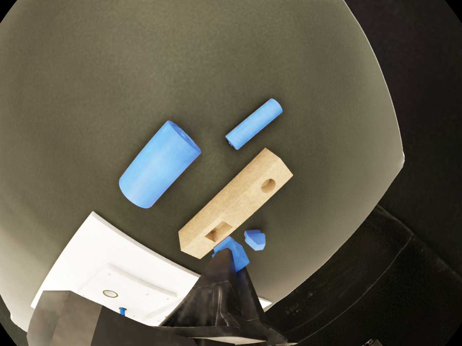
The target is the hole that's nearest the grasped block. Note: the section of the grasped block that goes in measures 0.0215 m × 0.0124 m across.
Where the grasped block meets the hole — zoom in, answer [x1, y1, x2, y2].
[170, 170, 270, 270]
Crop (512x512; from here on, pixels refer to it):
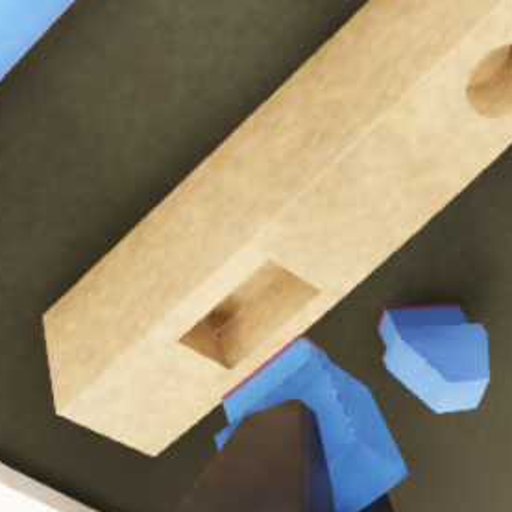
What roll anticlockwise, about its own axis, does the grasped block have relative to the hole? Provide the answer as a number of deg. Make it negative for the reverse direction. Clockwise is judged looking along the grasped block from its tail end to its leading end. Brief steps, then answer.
Across its leading end, its midline runs from [238, 408] to [316, 344]
Matched to the hole, that would run from [240, 410] to [314, 343]
So it's rolled about 3° clockwise
Final answer: -3
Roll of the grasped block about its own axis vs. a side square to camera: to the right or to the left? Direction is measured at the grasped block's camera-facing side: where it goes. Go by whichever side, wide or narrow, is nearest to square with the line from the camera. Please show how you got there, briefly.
Across its leading end, its midline runs from [238, 408] to [316, 344]
Square to the camera, that would run from [226, 395] to [326, 358]
So it's rolled about 26° to the left
Final answer: left
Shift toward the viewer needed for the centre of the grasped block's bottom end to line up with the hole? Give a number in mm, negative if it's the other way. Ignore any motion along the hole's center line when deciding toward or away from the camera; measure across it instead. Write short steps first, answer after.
Leading end at [276, 377], hole at [249, 316]
Gap along the axis ≈ 16.8 mm
Pushed straight in, it lands at [249, 307]
Its miss has a component of 8.2 px toward the viewer
Scale that way ≈ 4.02 px/mm
Offset = 8.2 / 4.02 = 2.0 mm
Final answer: -2.0
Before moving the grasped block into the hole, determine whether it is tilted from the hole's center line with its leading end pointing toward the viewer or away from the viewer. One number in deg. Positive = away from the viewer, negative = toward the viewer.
5
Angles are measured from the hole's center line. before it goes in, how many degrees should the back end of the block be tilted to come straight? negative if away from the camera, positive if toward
-5°
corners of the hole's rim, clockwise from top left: [175, 341], [269, 257], [321, 291], [231, 370]
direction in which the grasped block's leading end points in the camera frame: [-0.28, -0.36, 0.89]
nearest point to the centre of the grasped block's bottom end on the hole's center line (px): [275, 386]
